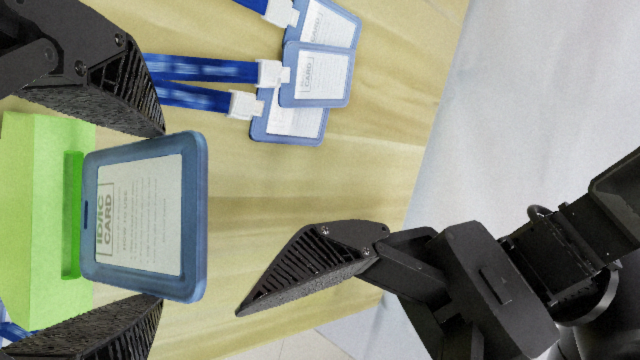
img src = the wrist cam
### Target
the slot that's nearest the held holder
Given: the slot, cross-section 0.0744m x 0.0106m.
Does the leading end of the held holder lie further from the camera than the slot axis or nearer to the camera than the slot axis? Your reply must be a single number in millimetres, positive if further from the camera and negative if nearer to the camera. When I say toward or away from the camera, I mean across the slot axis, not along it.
1

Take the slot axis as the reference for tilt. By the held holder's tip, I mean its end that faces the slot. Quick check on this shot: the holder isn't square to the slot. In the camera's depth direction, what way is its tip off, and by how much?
Toward the camera, 2°

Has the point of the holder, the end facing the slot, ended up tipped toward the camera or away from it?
Toward the camera
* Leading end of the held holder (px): (84,214)
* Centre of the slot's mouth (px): (72,214)
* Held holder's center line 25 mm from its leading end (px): (105,215)
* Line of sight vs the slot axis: 18 degrees
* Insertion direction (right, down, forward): [-0.76, 0.05, 0.65]
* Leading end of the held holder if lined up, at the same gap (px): (83,214)
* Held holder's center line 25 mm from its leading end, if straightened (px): (103,215)
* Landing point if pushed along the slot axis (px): (73,214)
